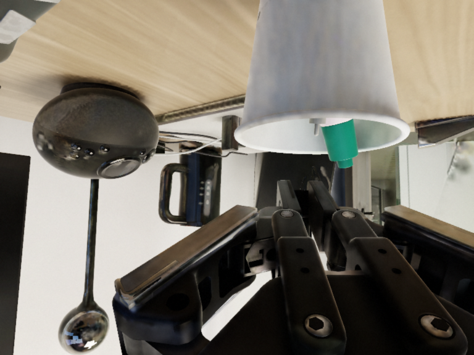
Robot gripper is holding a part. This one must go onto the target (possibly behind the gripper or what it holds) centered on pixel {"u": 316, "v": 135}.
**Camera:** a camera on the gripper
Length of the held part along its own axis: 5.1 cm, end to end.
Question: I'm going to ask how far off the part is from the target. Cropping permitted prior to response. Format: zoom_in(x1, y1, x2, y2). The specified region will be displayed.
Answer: zoom_in(250, 120, 350, 220)
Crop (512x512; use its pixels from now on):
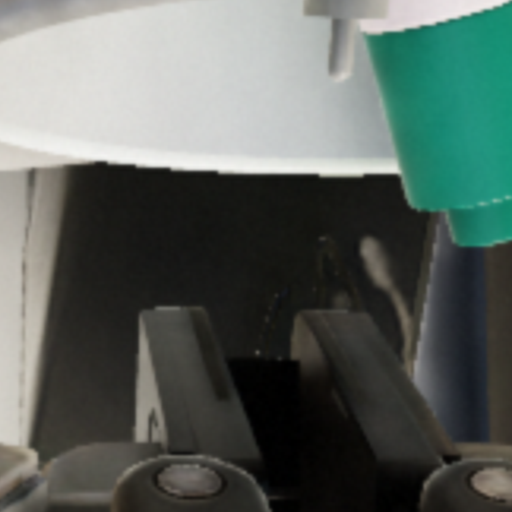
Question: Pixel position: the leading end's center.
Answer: (246, 361)
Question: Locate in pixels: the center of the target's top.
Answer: (340, 79)
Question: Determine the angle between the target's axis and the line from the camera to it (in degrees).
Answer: 77.3 degrees
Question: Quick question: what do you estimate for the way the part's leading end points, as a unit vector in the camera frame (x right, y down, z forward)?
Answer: [0.01, -1.00, 0.10]
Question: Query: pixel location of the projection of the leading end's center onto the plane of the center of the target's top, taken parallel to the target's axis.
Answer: (247, 75)
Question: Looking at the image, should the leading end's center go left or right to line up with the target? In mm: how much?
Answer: Right, 9.8 mm
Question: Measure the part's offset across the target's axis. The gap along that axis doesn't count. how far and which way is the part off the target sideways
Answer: 9.8 mm left
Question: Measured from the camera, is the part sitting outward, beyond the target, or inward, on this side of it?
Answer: Inward
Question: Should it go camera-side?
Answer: No.
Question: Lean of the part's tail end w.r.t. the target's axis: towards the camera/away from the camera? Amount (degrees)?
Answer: Towards, 0.3 degrees
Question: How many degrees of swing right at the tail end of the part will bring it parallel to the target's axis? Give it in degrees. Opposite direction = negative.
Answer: -0.8
